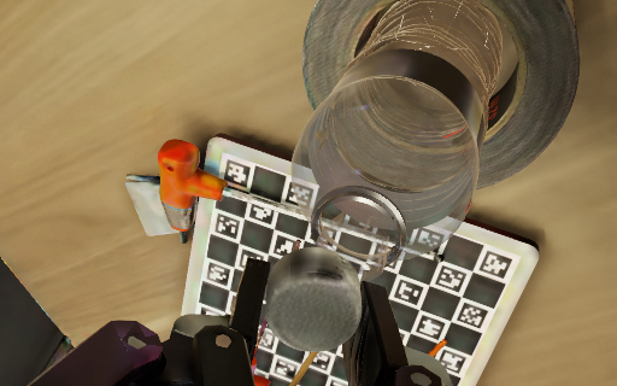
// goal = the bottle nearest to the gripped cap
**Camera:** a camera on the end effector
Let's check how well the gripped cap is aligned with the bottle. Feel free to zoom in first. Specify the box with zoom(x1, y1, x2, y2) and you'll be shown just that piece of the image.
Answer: zoom(180, 150, 390, 360)
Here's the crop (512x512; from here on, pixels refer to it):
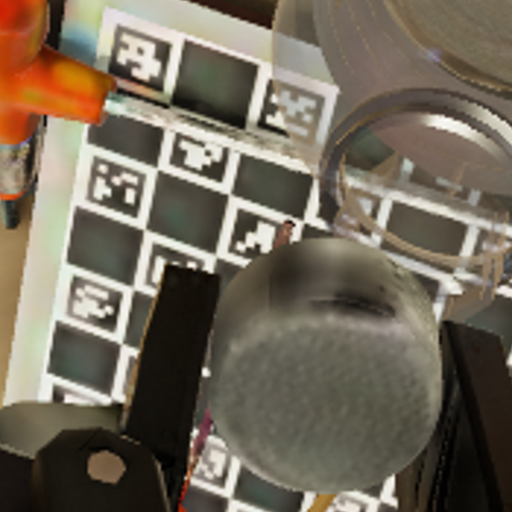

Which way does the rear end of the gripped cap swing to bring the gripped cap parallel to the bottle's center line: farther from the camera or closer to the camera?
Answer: farther

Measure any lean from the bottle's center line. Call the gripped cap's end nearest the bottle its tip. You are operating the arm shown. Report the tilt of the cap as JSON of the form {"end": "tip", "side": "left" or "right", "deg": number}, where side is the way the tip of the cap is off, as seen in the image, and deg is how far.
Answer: {"end": "tip", "side": "left", "deg": 14}

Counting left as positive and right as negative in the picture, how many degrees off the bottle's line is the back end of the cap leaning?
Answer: -14°
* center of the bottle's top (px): (413, 261)
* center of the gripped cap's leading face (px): (325, 337)
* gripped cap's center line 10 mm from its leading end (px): (325, 392)
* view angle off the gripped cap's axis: 35°
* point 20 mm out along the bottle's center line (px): (373, 360)

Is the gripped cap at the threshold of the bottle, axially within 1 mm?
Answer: no
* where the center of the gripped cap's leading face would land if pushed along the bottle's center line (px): (364, 251)
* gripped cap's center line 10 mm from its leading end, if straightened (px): (300, 392)
